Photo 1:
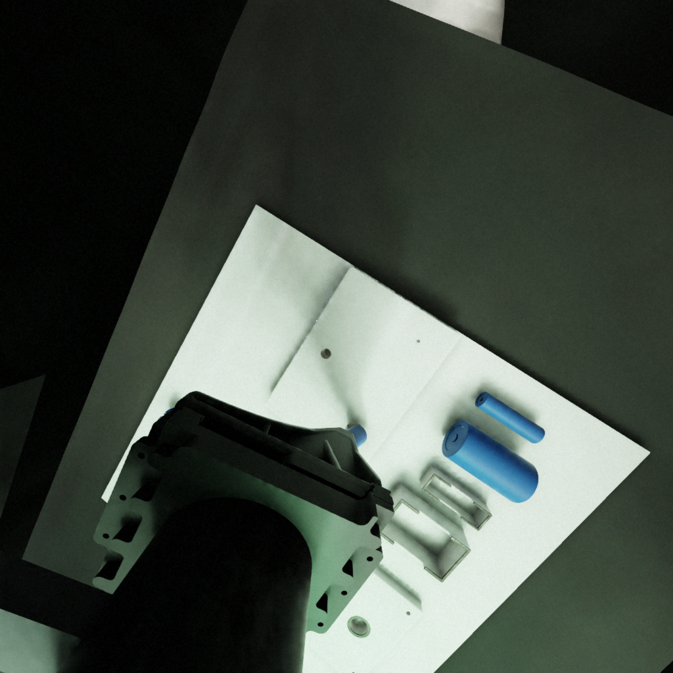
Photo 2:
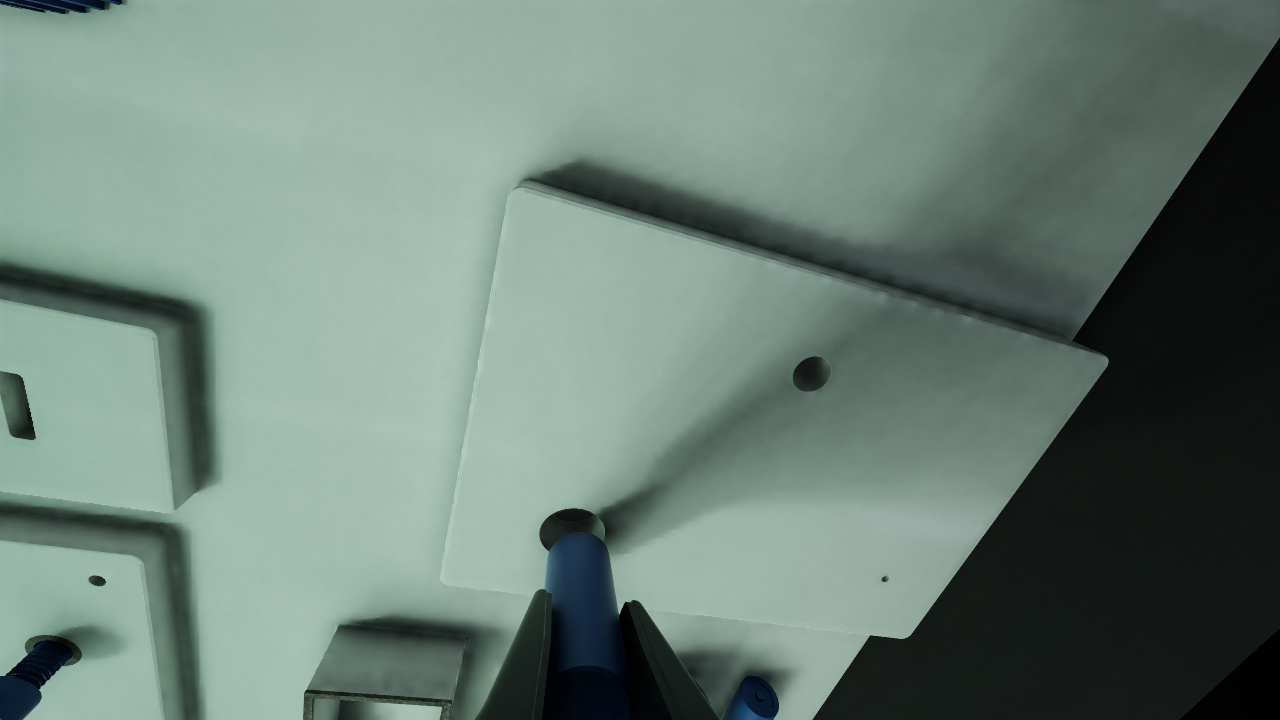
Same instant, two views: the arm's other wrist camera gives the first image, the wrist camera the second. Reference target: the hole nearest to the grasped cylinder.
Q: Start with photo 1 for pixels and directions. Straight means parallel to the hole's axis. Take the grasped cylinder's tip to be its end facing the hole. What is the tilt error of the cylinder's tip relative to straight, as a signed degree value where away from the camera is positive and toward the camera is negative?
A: +4°
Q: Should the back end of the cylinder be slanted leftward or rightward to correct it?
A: It should be slanted rightward.
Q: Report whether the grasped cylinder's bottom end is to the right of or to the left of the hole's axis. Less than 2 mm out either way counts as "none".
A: right
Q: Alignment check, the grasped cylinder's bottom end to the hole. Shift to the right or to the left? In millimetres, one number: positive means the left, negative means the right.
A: 4.3
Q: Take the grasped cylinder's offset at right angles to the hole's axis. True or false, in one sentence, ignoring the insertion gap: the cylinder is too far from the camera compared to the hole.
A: False, it is not too far from the camera.
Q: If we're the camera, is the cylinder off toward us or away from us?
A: toward us
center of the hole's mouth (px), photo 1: (354, 431)
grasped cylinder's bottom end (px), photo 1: (358, 434)
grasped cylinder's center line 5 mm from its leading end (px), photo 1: (356, 436)
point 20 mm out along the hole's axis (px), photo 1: (350, 442)
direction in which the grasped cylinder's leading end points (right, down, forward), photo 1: [0.49, 0.08, 0.87]
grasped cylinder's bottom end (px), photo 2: (578, 561)
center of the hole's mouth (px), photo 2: (572, 534)
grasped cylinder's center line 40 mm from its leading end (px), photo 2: (581, 672)
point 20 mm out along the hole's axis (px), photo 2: (570, 599)
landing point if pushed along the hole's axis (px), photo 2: (578, 545)
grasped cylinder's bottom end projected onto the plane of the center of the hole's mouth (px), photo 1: (359, 432)
